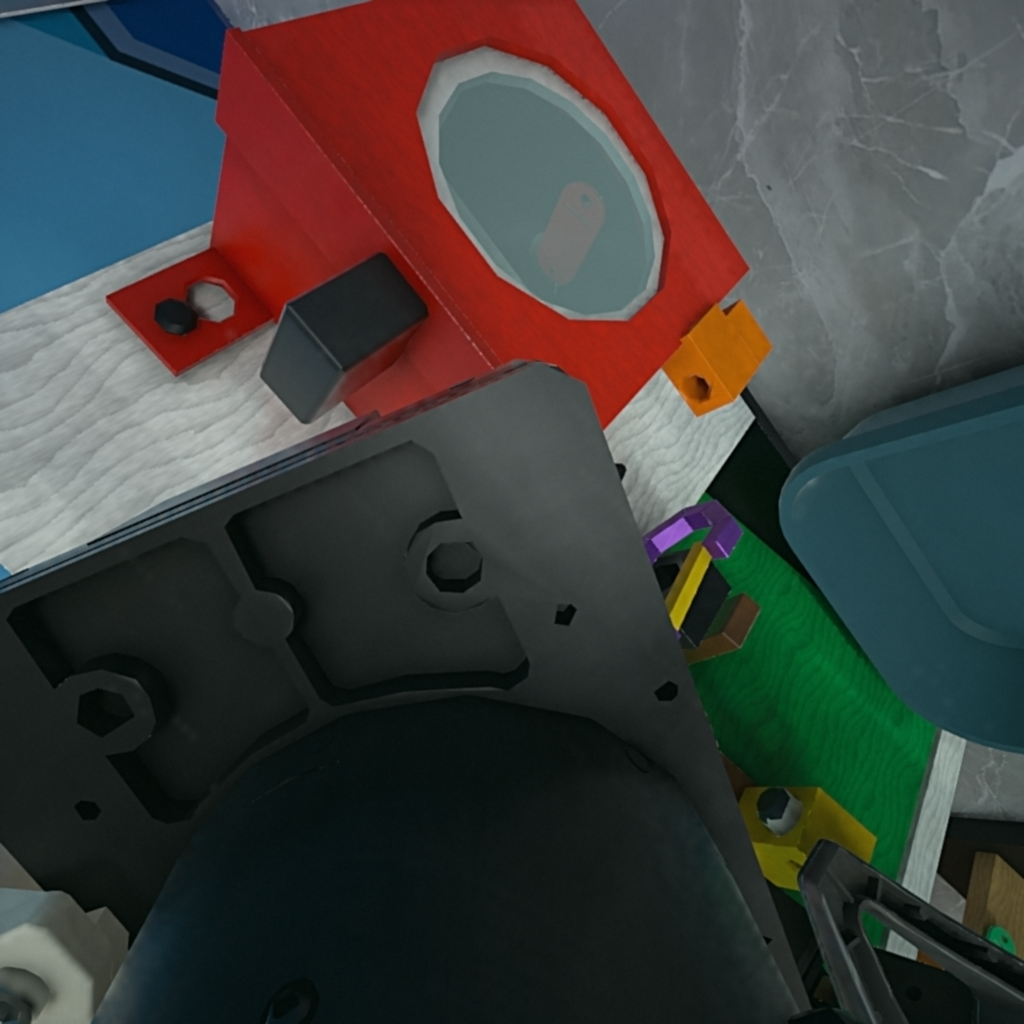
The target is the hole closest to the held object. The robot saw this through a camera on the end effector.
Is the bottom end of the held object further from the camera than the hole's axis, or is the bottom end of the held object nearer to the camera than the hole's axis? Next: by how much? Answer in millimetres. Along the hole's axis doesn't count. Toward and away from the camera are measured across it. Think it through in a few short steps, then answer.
Leading end at [623, 467], hole at [695, 389]
Gap along the axis ≈ 46.9 mm
Pushed straight in, it lands at [688, 389]
Its miss has a component of 3.8 px further from the camera
Scale that way ≈ 2.34 px/mm
Offset = 3.8 / 2.34 = 1.6 mm
Answer: 1.6 mm further
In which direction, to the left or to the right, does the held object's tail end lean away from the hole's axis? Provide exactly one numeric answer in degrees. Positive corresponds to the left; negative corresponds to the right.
14
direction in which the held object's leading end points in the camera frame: [0.77, -0.48, 0.42]
